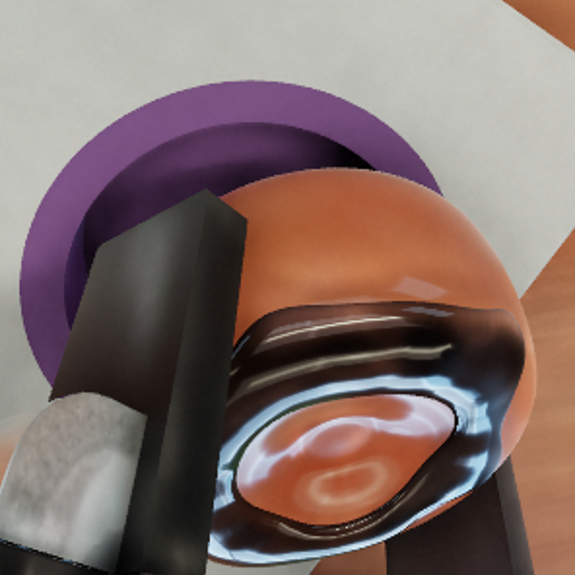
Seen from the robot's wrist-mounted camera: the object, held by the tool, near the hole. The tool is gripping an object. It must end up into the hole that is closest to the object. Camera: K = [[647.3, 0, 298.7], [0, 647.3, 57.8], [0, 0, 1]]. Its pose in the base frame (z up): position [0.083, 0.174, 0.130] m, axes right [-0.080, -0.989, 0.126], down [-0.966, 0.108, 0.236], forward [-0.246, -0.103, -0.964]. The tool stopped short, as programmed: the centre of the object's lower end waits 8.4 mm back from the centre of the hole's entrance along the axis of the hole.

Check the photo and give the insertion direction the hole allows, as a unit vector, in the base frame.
[0.00, 0.00, -1.00]

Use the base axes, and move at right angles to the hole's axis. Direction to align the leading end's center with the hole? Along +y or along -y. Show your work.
Move right ≈ -9.6 mm, along [0.05, -1.00, 0.00]
Move to the far side ≈ 1.2 mm, along [-1.00, -0.05, 0.00]
y: -9.6 × -1.0 + 1.2 × -0.05 = 9.5 mm
Answer: +y

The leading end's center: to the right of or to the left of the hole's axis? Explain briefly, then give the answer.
Leading end at (307, 303), hole at (247, 290)
Gap along the axis ≈ 8.4 mm
Pushed straight in, it lands at (301, 274)
Its miss has a component of 55.0 px right
Scale that way ≈ 5.74 px/mm
Offset = 55.0 / 5.74 = 9.6 mm
Answer: Right

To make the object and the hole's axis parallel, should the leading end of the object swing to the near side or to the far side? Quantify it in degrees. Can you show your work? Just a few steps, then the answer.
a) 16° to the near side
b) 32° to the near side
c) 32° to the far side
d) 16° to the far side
If it were straight, the object would be seen about 35° from end-on
It's seen about 51° from end-on
Its rear end leans 51 - 35 = 16° to the far side, so its leading end points to the near side
Answer: d

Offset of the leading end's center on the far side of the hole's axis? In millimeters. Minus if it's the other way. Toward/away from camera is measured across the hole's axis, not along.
-1.2

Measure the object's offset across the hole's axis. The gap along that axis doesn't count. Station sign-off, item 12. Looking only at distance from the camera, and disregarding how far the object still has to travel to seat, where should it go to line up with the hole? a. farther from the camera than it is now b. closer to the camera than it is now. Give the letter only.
a

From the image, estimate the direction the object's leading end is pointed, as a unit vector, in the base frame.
[0.27, 0.03, -0.96]
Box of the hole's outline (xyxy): [64, 122, 418, 438]
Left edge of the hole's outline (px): (67, 324)
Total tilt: 16°
